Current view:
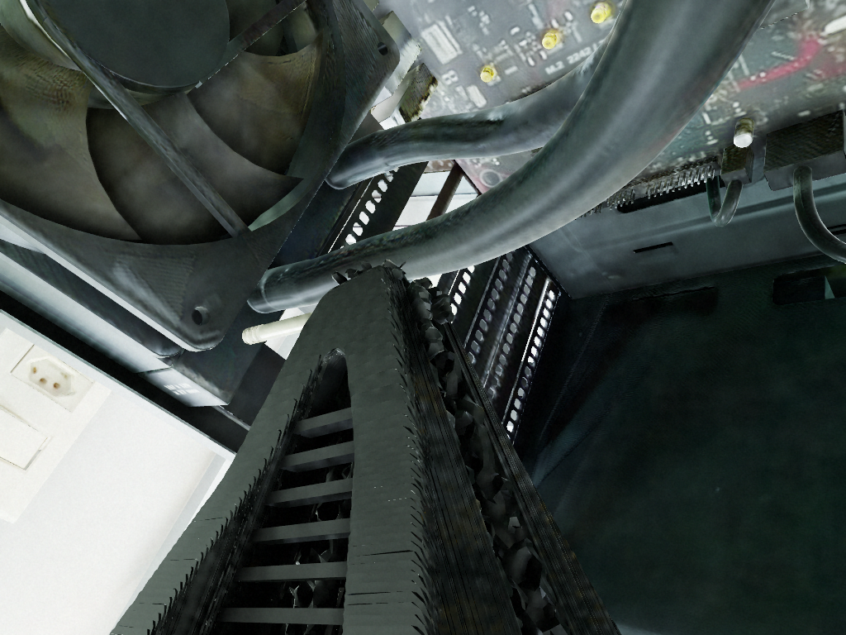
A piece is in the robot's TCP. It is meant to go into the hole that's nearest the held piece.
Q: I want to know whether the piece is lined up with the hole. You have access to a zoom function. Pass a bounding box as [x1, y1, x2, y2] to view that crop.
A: [150, 220, 340, 410]
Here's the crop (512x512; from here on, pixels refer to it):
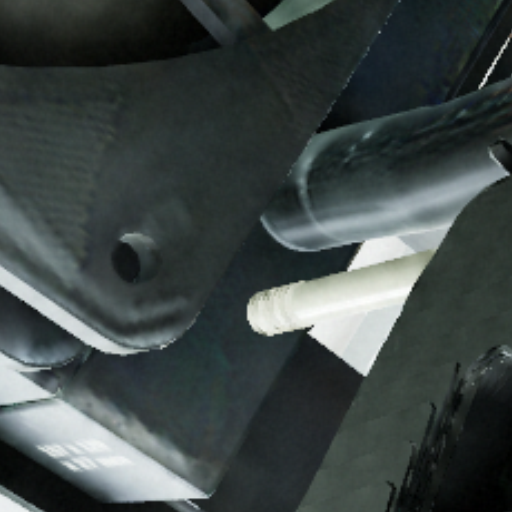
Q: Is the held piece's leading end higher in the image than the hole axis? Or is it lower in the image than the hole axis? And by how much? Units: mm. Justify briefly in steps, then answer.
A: Leading end at (264,313), hole at (136,258)
Gap along the axis ≈ 14.4 mm
Pushed straight in, it lands at (180,333)
Its miss has a component of 83.6 px toward the bottom of the picture
Scale that way ≈ 11.92 px/mm
Offset = 83.6 / 11.92 = 7.0 mm
So: lower, 7.0 mm
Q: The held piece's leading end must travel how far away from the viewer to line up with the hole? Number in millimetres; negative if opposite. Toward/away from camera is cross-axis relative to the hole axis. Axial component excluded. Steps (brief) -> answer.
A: Leading end at (264,313), hole at (136,258)
Gap along the axis ≈ 14.4 mm
Pushed straight in, it lands at (180,333)
Its miss has a component of 19.9 px away from the viewer
Scale that way ≈ 11.36 px/mm
Offset = 19.9 / 11.36 = 1.8 mm
So: -1.8
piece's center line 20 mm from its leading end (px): (409,278)
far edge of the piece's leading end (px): (283,308)
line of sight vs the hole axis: 26°
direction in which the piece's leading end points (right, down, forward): [-0.71, 0.15, 0.69]
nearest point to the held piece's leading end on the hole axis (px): (218,232)
